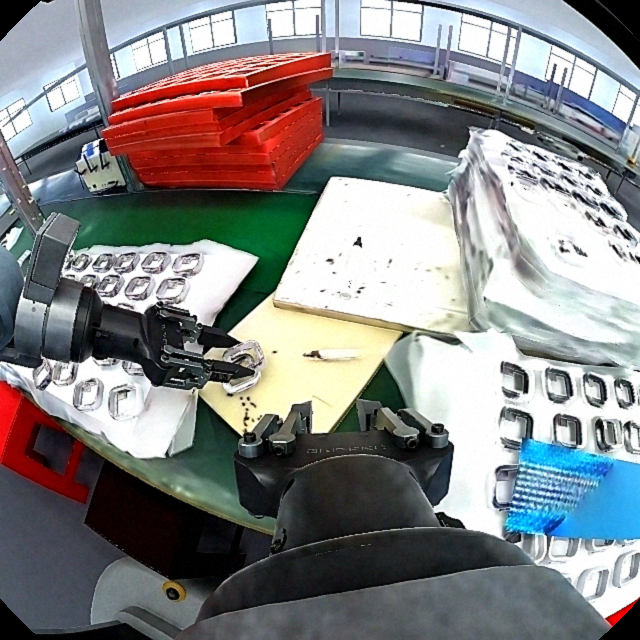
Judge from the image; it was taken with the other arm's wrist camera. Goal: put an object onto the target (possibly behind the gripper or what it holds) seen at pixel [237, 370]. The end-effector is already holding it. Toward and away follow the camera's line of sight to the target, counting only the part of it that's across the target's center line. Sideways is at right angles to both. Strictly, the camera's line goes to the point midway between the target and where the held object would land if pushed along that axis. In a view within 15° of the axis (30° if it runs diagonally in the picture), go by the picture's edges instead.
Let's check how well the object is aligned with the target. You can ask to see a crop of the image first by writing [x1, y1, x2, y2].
[190, 320, 290, 420]
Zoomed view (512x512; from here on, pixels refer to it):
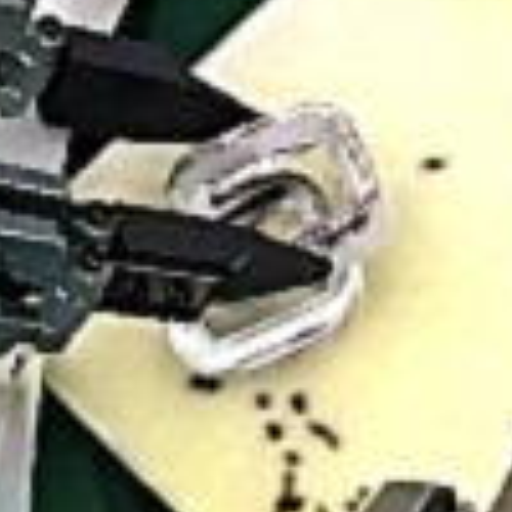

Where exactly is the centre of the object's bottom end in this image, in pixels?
(282, 215)

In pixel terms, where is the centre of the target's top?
(245, 259)

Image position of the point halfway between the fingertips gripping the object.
(303, 201)

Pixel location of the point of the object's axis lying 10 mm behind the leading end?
(270, 191)

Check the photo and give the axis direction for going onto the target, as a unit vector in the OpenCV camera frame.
[0.02, 0.58, 0.81]

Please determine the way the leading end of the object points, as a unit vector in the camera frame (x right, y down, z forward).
[0.09, 0.66, 0.75]

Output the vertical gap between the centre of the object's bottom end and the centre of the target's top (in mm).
10 mm

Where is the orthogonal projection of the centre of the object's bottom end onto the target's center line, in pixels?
(234, 241)

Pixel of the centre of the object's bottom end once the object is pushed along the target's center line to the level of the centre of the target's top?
(292, 234)

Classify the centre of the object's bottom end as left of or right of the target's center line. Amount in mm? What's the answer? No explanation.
Right, 13 mm

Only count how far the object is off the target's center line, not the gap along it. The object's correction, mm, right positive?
-13 mm

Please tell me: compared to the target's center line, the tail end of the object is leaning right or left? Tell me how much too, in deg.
0°

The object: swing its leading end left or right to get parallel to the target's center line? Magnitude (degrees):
0°

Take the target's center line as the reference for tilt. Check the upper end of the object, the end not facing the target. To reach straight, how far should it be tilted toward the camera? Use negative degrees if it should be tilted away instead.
7°

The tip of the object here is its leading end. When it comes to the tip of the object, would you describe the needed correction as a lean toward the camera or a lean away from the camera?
Away
